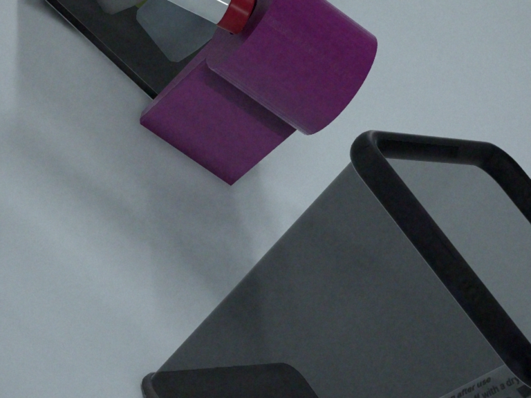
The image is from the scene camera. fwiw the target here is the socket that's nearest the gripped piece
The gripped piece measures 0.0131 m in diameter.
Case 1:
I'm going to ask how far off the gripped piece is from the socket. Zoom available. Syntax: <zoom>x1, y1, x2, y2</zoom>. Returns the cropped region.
<zoom>190, 0, 290, 100</zoom>
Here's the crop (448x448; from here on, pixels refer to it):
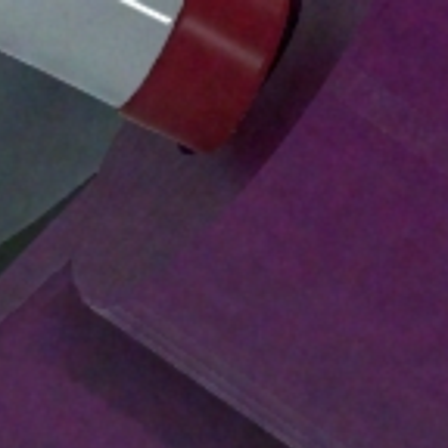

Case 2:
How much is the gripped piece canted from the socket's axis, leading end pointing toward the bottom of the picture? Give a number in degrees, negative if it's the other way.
-10

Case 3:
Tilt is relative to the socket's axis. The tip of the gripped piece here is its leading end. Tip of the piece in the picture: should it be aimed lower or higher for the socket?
lower
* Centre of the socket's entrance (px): [239, 72]
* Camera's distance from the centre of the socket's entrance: 63.8 cm

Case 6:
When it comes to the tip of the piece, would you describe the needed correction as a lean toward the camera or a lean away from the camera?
Away

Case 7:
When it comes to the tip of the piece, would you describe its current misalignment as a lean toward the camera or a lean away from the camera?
Toward
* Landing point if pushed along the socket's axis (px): [270, 88]
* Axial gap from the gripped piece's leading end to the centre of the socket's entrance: 2 mm
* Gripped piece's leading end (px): [248, 73]
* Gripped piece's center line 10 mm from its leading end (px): [121, 11]

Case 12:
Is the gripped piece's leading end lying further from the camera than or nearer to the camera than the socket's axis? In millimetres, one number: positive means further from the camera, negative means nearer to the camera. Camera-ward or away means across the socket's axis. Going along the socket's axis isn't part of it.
-9

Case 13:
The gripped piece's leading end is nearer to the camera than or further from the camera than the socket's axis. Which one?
Nearer
